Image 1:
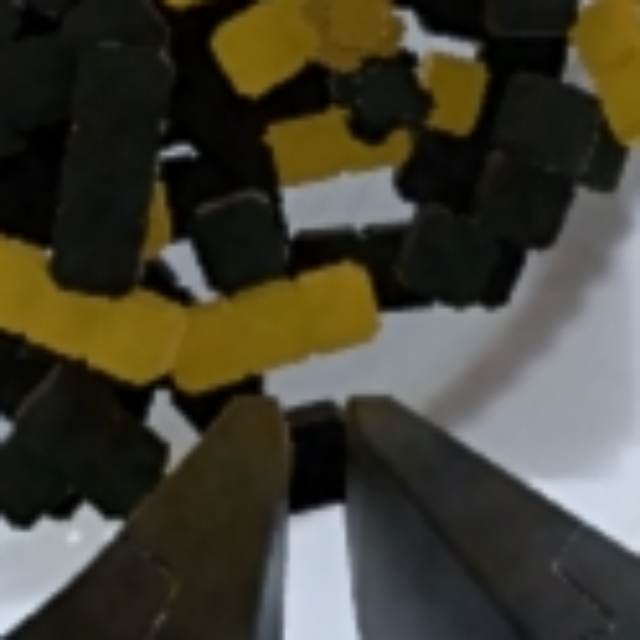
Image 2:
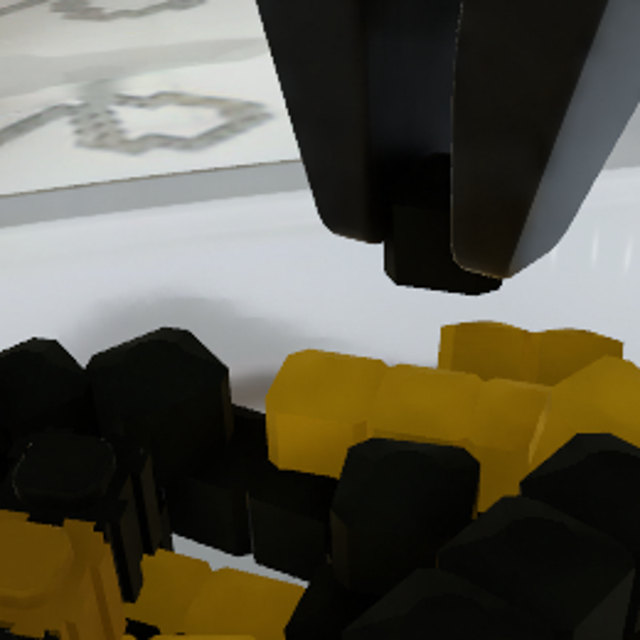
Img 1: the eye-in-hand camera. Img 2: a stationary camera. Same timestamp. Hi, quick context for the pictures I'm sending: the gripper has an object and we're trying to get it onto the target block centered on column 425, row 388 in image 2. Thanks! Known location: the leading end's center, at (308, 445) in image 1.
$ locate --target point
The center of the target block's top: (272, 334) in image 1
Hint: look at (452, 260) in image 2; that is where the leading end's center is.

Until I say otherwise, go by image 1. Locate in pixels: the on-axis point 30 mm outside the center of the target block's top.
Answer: (278, 426)

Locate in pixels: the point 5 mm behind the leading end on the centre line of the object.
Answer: (313, 461)

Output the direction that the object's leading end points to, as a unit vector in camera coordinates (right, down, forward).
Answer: [0.01, -0.14, 0.99]

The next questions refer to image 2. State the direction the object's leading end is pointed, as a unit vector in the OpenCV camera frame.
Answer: [-0.04, 0.79, 0.61]

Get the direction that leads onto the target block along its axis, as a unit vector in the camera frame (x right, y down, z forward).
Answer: [-0.09, 0.79, 0.61]

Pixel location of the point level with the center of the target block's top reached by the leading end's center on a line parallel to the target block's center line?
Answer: (450, 300)

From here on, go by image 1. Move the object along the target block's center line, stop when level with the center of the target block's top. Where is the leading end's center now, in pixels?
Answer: (307, 434)

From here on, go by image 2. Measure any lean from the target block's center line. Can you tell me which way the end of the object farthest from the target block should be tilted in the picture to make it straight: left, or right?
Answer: Right

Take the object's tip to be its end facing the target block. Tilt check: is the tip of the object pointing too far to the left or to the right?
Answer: right

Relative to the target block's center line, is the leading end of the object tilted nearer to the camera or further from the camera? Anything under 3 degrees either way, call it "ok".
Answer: ok

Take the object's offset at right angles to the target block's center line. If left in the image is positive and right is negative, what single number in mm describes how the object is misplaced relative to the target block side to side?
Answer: -2 mm

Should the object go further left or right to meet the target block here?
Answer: left

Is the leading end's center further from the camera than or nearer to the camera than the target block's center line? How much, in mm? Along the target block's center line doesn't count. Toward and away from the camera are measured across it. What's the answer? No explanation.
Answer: Further, 11 mm

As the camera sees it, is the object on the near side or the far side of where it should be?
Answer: the far side
